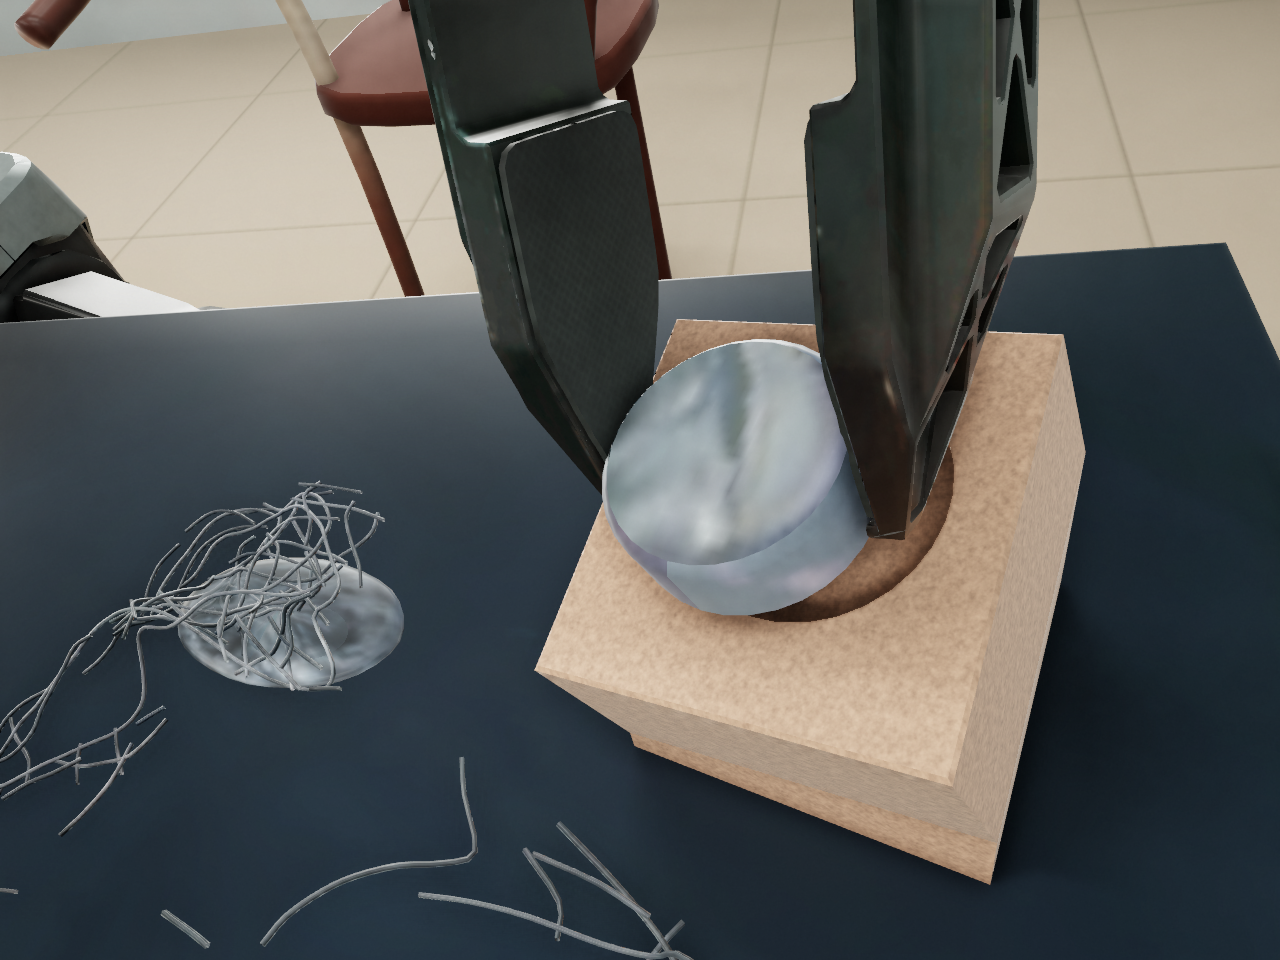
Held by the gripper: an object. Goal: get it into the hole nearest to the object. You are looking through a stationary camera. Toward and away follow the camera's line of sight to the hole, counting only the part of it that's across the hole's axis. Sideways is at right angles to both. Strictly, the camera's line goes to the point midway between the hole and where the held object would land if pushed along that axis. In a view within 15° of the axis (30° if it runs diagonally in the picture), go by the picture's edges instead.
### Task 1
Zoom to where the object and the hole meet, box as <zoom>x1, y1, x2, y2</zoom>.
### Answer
<zoom>470, 210, 1150, 890</zoom>
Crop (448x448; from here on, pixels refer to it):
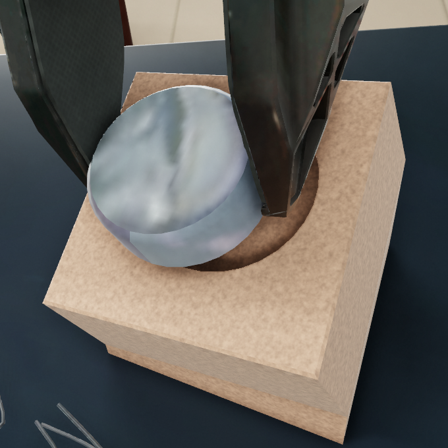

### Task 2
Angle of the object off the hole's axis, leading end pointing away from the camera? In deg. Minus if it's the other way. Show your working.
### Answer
If it were straight, the object would be seen about 35° from end-on
It's seen about 36° from end-on
Its rear end leans 36 - 35 = 1° away from the camera, so its leading end points towards the camera
So: -1
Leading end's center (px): (189, 188)
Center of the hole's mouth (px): (222, 183)
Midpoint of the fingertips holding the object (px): (179, 200)
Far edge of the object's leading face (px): (153, 134)
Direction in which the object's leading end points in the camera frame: [0.43, 0.49, 0.76]
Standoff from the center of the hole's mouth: 3.3 mm
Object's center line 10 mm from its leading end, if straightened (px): (172, 165)
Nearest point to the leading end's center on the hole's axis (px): (217, 176)
